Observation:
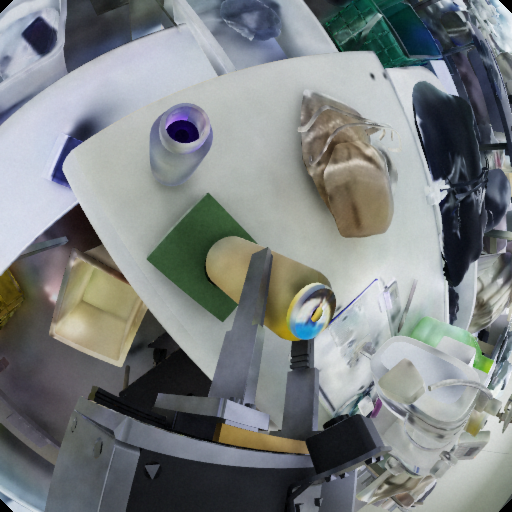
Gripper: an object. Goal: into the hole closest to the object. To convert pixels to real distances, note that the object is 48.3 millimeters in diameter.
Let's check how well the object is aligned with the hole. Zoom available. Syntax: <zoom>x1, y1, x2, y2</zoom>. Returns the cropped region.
<zoom>120, 140, 340, 360</zoom>
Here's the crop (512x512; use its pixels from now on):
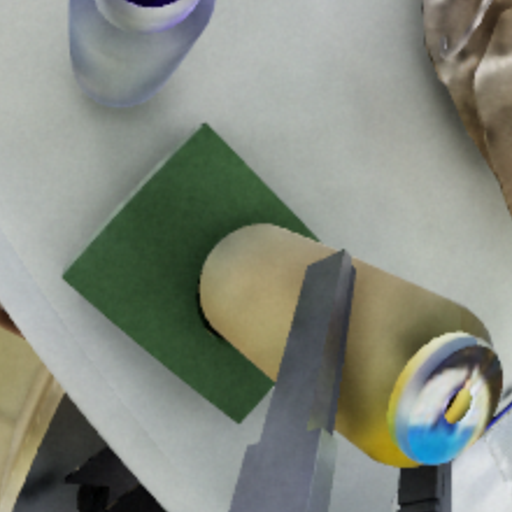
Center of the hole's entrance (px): [255, 294]
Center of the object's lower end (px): [253, 282]
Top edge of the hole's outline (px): [254, 234]
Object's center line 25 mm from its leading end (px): [282, 300]
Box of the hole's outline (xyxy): [196, 234, 311, 352]
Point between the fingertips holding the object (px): [385, 326]
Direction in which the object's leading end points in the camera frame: [-0.51, -0.24, 0.83]
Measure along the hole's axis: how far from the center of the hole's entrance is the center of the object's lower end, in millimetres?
Unclear at this size: roughly 0 to 24 mm. A closer look would settle it.
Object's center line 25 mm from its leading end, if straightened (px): [273, 294]
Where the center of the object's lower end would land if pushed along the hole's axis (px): [250, 280]
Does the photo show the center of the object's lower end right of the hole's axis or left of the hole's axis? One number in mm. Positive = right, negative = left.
-2
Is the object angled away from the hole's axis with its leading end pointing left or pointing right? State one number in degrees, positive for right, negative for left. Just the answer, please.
-8
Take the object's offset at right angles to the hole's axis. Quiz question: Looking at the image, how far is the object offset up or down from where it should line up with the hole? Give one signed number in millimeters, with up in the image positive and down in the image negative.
+6 mm
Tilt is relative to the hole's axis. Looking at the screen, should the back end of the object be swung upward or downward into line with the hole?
upward
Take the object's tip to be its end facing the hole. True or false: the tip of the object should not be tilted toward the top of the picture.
True
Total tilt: 10°
